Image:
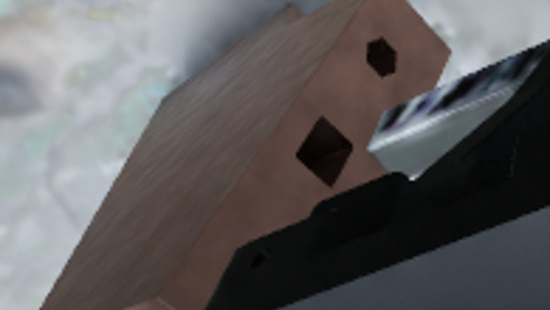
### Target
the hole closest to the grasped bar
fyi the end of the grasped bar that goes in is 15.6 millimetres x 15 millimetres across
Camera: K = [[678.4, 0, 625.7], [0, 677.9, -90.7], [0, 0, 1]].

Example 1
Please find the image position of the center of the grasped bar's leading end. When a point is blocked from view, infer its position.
[389, 147]

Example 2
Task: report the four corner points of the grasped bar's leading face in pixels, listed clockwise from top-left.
[381, 110], [411, 144], [396, 185], [364, 150]

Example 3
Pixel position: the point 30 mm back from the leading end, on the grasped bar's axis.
[479, 108]

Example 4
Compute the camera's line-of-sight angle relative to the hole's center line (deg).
43°

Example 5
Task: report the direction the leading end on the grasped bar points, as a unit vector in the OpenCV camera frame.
[-0.89, 0.42, 0.19]

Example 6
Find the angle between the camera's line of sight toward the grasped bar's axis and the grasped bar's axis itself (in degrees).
55°

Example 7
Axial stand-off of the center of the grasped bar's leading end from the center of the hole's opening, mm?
32.2 mm

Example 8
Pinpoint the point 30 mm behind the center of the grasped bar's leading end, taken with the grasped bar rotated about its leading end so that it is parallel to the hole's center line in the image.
[471, 112]

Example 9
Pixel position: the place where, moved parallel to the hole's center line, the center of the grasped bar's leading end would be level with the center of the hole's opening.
[308, 181]

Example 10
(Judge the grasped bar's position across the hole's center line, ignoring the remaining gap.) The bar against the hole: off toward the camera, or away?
toward the camera

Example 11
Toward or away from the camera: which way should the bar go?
Away from the camera

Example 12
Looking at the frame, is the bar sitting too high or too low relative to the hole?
Too low

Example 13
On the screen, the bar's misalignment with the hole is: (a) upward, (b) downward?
(b) downward

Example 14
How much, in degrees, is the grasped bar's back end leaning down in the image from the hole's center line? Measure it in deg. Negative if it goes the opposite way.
0

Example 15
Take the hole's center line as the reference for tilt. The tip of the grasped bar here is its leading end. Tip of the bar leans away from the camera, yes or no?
No

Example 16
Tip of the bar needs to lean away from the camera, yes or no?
Yes
